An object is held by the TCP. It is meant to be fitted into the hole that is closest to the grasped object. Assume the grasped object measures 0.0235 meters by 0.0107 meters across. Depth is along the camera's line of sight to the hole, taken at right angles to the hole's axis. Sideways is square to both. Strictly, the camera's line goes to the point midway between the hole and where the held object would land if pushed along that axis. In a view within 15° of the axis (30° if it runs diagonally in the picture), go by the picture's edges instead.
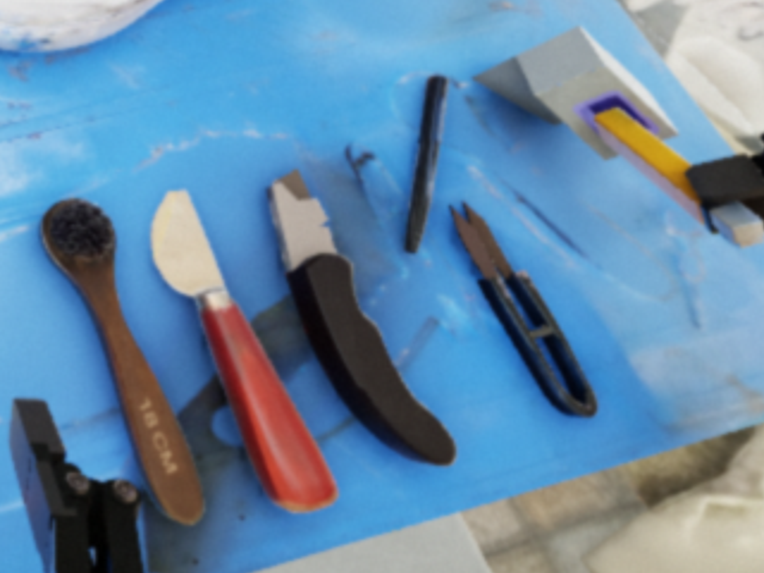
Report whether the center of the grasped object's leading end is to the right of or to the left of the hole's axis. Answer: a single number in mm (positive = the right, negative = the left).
-2.8
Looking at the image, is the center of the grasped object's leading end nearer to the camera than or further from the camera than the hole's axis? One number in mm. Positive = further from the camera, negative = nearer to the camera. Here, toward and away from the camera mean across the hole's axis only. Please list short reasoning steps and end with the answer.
Leading end at (608, 122), hole at (615, 119)
Gap along the axis ≈ 7.0 mm
Pushed straight in, it lands at (604, 115)
Its miss has a component of 6.4 px nearer to the camera
Scale that way ≈ 1.58 px/mm
Offset = 6.4 / 1.58 = 4.1 mm
Answer: -4.1
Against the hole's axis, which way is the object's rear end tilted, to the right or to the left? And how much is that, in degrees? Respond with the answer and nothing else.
right, 14 degrees
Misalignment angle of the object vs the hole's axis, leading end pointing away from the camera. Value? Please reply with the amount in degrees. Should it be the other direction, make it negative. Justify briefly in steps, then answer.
If it were straight, the object would be seen about 36° from end-on
It's seen about 55° from end-on
Its rear end leans 55 - 36 = 19° further from the camera, so its leading end points nearer to the camera
Answer: -19
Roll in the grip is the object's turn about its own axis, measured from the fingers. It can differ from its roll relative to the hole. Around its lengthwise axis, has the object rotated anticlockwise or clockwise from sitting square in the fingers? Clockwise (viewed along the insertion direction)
clockwise
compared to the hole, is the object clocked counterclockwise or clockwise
clockwise
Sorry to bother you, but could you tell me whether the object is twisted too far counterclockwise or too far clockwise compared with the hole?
Clockwise
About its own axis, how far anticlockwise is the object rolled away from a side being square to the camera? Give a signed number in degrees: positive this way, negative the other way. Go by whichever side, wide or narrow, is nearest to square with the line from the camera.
-15
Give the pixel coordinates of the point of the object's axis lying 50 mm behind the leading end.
(688, 188)
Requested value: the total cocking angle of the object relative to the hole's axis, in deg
23 degrees
